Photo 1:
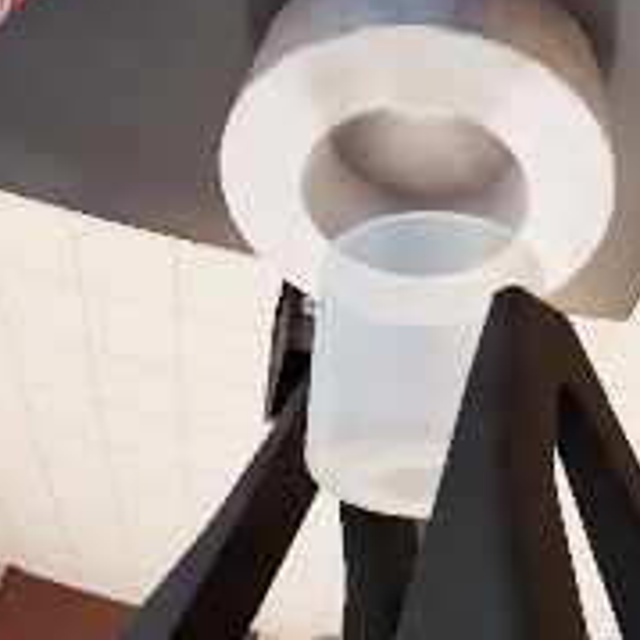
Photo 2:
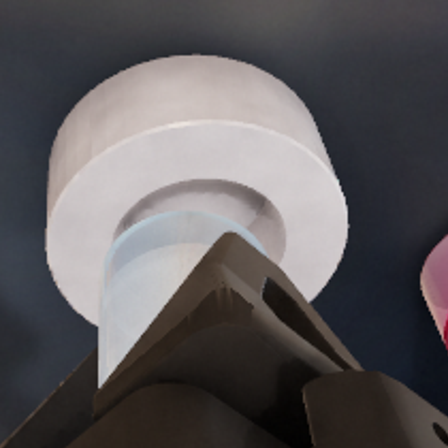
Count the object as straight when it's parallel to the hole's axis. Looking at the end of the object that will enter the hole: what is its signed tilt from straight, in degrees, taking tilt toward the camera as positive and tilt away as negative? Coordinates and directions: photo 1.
10°
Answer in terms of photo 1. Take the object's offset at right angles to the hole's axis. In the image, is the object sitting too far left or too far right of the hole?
Right
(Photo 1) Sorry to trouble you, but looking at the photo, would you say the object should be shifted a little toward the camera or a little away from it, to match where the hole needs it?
toward
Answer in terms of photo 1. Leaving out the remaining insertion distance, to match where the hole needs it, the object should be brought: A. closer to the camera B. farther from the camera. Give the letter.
A
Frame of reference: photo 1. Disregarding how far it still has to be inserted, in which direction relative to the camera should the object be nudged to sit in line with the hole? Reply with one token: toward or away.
toward
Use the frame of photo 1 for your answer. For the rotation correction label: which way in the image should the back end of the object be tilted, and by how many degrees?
Left, 4°
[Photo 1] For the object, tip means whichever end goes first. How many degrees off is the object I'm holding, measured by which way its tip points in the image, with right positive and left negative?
-4°
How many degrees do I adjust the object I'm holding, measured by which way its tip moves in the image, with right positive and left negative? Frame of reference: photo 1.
4°
